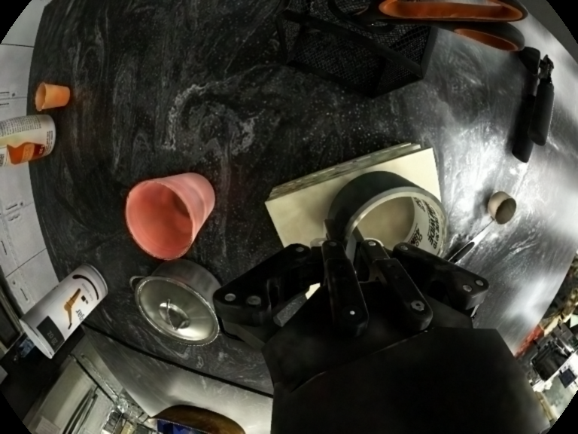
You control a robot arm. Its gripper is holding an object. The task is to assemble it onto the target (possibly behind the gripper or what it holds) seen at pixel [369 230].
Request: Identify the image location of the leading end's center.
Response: (376, 220)
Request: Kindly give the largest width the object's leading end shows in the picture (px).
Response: 98 px
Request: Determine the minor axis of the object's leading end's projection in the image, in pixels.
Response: 85 px
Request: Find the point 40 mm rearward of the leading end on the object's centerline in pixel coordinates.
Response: (393, 241)
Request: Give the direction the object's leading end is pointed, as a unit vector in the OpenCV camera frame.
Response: [0.03, -0.38, 0.93]
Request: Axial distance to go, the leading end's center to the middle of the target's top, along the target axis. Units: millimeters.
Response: 3.4 mm
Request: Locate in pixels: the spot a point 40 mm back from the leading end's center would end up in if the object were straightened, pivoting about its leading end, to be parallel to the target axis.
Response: (392, 240)
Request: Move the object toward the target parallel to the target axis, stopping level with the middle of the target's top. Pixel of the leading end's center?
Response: (375, 218)
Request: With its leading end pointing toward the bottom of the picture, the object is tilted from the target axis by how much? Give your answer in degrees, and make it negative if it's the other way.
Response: -2
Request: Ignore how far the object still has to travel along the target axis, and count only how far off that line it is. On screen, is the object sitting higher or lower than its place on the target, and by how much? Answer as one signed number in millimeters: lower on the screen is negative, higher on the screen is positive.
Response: +11.9 mm
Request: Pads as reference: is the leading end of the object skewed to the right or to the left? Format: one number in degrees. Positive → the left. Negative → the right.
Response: 0
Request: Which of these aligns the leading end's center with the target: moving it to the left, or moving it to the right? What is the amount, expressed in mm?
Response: left, 4.2 mm
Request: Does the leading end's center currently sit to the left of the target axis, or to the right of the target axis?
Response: right
